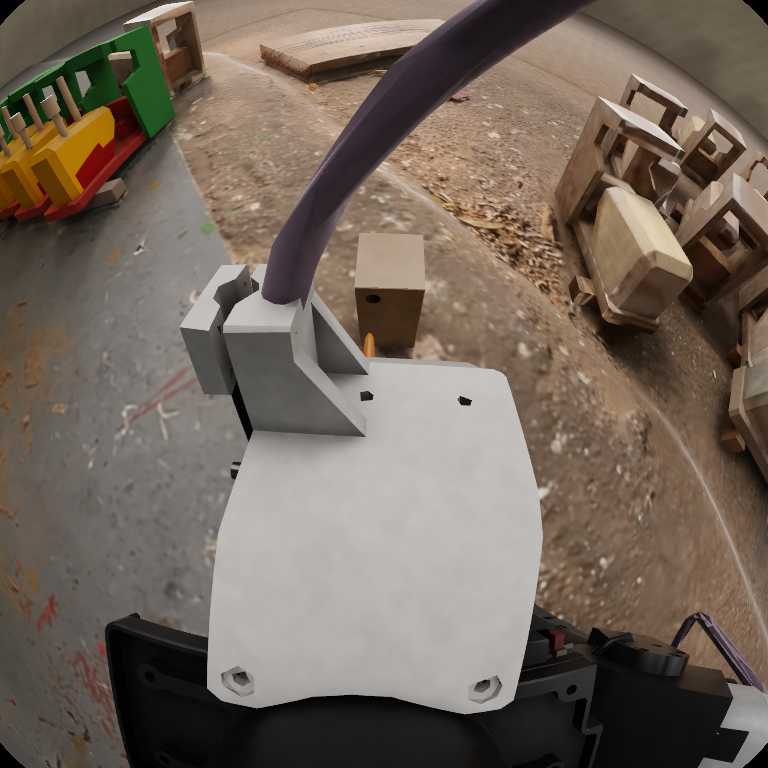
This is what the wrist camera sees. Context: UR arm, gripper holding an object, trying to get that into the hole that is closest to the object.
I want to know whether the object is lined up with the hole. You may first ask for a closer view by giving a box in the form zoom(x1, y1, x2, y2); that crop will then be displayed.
zoom(340, 280, 440, 380)
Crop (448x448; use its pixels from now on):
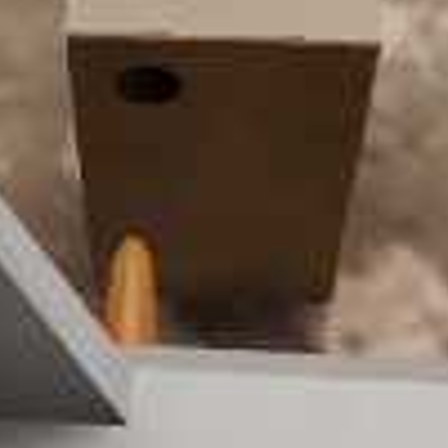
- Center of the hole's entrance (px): x=148, y=86
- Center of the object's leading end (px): x=133, y=243
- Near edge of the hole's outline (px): x=149, y=66
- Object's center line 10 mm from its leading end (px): x=130, y=313
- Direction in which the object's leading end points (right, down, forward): [0.01, -0.89, 0.46]
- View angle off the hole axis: 56.4°
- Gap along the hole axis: 21.2 mm
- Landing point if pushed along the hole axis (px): x=141, y=94
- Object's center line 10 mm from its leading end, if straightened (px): x=129, y=318

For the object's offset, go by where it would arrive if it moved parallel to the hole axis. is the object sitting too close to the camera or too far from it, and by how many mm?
too far from the camera, 2.1 mm
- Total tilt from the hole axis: 7.1°
